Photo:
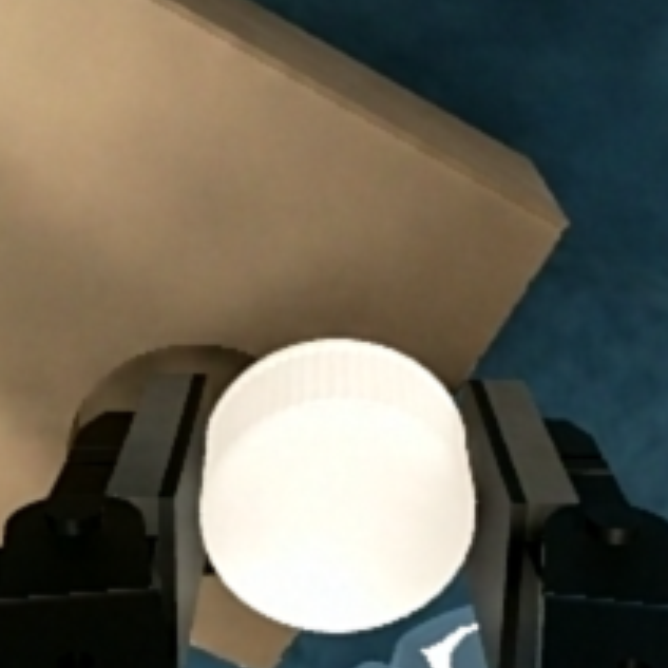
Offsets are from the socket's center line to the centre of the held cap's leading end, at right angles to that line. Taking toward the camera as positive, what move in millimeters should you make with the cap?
-5 mm
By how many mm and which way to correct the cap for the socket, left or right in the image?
17 mm left
